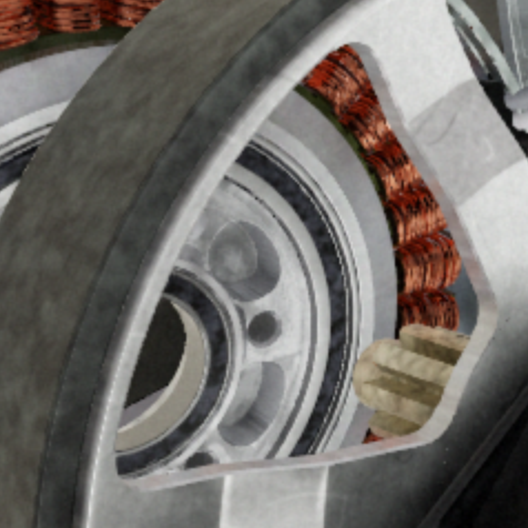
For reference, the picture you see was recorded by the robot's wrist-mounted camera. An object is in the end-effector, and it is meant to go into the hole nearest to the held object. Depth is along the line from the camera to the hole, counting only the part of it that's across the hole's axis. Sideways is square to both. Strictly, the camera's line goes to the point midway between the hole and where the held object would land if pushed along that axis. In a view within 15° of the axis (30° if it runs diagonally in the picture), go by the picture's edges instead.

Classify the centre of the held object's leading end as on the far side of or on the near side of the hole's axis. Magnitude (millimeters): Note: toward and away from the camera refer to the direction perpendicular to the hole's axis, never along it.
far side, 6 mm
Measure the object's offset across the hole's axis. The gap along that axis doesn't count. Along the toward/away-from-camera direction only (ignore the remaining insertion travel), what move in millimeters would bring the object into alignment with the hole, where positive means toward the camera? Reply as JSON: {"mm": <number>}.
{"mm": 6}
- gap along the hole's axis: 23 mm
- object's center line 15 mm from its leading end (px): (490, 411)
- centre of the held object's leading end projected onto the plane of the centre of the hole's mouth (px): (255, 294)
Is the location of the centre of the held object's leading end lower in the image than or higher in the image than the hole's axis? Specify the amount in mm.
higher, 13 mm
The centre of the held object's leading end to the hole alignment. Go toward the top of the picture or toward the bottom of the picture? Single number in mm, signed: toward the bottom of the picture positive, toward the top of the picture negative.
+13
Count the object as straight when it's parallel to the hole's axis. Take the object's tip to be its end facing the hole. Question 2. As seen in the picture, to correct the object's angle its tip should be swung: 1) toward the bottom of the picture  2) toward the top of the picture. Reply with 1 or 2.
2
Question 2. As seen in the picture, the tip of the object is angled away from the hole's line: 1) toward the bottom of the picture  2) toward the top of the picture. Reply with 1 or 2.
1
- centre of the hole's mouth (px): (127, 373)
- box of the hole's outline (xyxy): [46, 295, 204, 450]
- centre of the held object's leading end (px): (381, 373)
